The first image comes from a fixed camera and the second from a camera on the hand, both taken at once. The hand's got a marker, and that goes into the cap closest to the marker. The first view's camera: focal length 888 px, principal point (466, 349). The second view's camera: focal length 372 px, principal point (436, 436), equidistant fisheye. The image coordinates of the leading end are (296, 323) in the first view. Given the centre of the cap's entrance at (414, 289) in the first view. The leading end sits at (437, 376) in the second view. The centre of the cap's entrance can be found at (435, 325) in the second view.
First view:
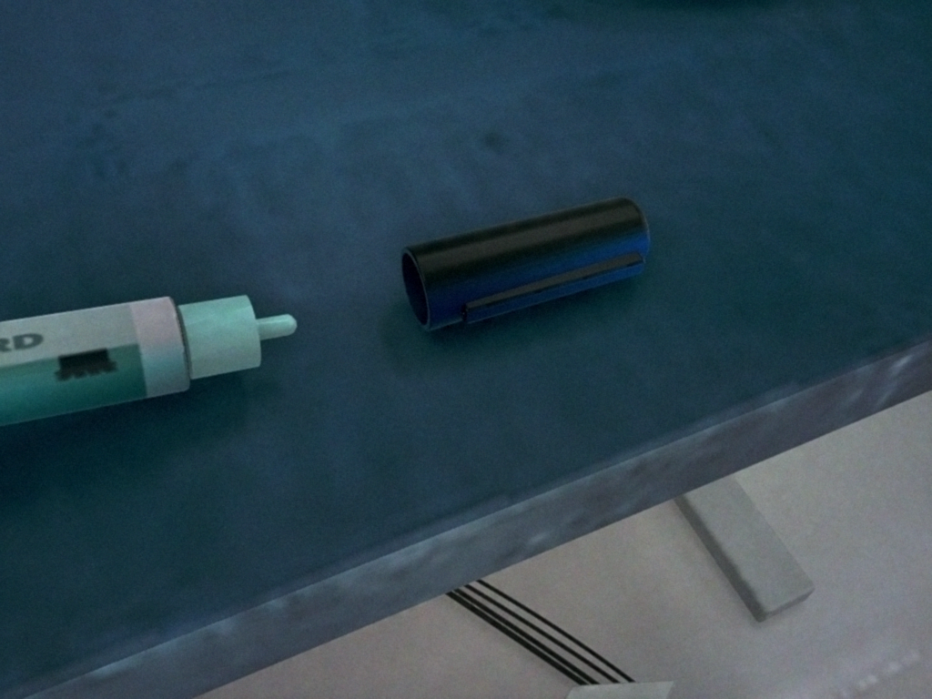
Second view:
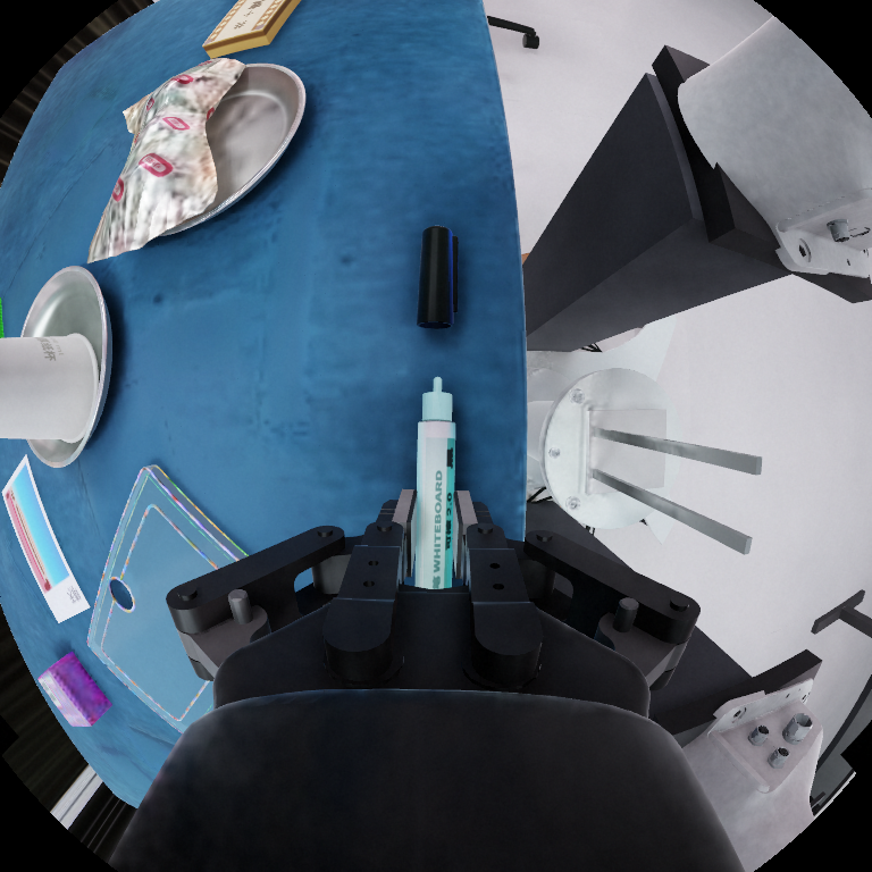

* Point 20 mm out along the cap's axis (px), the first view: (310, 318)
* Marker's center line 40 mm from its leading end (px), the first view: (49, 366)
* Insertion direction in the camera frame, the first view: [0.92, -0.28, 0.27]
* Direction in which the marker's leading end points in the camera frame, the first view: [0.91, -0.18, 0.38]
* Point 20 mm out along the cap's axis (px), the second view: (434, 370)
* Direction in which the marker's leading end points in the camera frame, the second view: [0.02, -1.00, 0.06]
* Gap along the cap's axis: 22.8 mm
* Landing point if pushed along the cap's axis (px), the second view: (438, 324)
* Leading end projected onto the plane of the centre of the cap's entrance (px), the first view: (418, 289)
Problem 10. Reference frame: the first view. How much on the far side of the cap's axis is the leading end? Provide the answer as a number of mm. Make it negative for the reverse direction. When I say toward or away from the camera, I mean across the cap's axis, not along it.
-2.4
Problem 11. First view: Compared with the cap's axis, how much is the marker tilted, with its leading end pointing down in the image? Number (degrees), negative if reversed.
6
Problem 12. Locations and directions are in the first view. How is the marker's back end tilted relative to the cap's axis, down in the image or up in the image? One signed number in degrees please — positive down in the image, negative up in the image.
-6
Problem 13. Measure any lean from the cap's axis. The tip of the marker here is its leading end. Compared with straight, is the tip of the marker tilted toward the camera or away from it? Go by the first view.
The tip is tilted 7° away from the camera.
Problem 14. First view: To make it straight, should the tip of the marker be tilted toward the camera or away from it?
The tip should be tilted 7° toward the camera.
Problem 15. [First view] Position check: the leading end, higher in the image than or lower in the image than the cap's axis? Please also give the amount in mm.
Lower, 0.2 mm
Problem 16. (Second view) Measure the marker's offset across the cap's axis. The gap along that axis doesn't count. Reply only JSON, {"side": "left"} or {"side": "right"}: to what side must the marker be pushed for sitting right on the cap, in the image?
{"side": "left"}
